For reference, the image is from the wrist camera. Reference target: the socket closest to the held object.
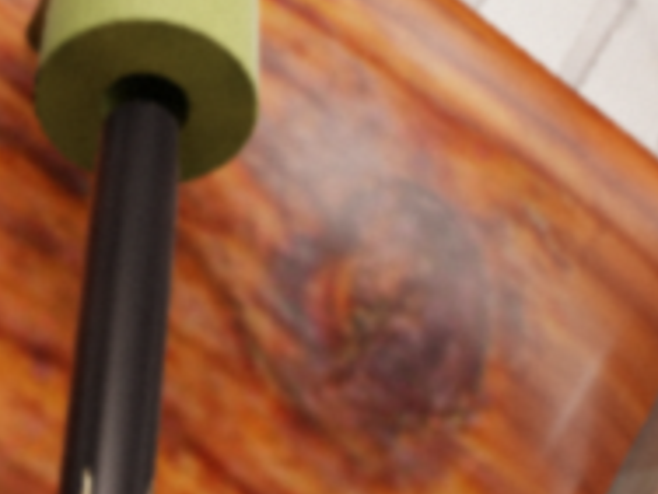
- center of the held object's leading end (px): (141, 123)
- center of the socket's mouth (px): (145, 107)
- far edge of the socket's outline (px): (142, 140)
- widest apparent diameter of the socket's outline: 90 px
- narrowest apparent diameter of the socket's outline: 67 px
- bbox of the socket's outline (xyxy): [100, 72, 190, 140]
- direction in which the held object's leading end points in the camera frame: [0.09, -0.81, 0.58]
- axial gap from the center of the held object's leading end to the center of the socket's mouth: 8.9 mm
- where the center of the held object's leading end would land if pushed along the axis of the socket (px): (143, 97)

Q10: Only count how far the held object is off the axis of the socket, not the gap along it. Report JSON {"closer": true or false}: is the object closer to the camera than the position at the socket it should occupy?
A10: {"closer": true}

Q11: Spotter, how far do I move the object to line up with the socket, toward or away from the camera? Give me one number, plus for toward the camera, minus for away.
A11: -2.9 mm

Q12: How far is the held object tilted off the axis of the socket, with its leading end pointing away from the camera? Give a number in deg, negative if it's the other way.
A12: 1

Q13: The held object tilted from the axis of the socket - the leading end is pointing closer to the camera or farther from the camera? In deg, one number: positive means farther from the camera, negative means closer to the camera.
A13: 1

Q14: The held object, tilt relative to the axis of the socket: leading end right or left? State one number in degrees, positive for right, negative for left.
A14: 0
